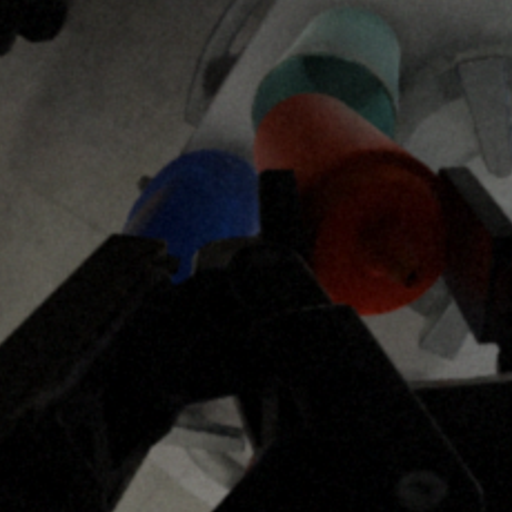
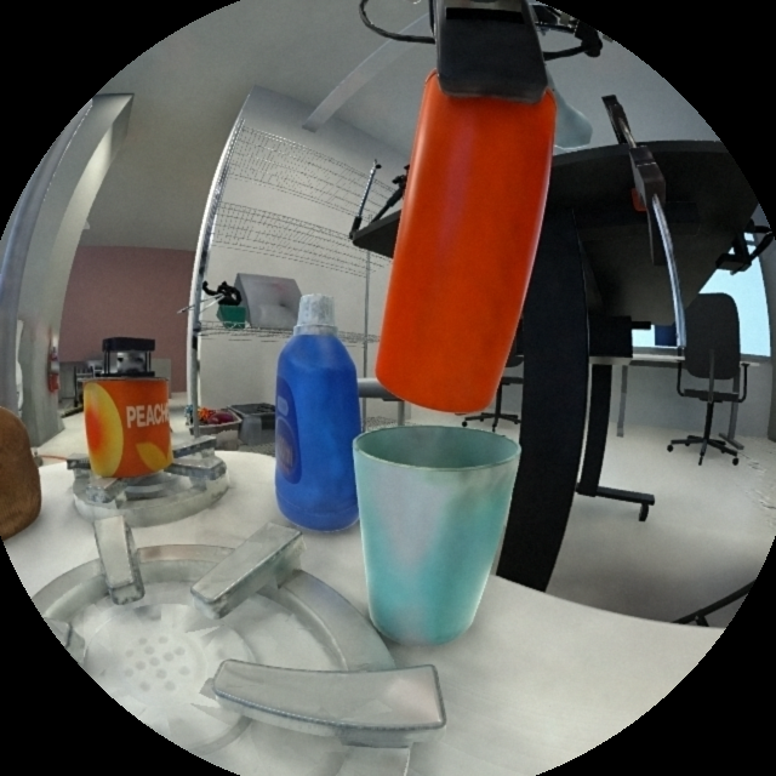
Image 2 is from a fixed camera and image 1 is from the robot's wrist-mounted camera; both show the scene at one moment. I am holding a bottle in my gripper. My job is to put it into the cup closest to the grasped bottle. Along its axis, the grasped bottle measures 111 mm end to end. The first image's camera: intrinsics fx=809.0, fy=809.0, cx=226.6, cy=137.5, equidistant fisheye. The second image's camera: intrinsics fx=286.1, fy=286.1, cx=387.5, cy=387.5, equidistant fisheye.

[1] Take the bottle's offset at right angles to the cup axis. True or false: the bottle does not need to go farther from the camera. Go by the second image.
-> True
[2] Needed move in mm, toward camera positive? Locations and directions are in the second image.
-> 1.8 mm
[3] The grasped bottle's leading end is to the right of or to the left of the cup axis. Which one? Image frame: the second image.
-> left
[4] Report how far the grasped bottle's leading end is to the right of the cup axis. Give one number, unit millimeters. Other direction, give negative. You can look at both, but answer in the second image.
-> -1.4
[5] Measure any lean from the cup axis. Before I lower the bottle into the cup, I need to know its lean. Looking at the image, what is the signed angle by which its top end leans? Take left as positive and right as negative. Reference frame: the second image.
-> -12°
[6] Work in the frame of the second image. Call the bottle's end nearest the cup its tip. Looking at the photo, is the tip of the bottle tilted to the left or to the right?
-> To the left.
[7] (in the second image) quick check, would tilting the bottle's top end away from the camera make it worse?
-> no
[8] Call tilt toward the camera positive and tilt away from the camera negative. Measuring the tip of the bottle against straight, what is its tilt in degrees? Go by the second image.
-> -20°
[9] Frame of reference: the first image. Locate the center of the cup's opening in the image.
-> (323, 122)
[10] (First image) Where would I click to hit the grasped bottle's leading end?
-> (309, 148)
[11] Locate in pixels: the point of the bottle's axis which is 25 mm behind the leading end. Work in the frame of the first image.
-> (323, 167)
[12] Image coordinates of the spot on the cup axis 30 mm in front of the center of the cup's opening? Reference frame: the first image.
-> (307, 165)
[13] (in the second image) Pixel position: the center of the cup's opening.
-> (437, 441)
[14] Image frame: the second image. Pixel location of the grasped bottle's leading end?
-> (434, 382)
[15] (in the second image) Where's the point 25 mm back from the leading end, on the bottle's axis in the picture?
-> (455, 294)
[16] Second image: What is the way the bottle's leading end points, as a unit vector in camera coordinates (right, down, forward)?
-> [-0.17, 0.89, 0.43]
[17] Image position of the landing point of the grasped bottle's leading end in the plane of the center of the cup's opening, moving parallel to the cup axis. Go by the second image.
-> (432, 439)
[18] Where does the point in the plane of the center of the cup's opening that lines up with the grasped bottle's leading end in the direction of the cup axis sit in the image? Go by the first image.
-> (318, 126)
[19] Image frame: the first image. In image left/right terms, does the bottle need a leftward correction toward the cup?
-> No
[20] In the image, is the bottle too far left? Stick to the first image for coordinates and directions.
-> Yes
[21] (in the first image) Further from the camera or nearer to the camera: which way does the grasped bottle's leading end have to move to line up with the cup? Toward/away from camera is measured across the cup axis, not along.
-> nearer
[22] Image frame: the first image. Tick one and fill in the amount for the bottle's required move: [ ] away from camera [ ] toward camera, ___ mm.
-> Toward camera, 2.0 mm
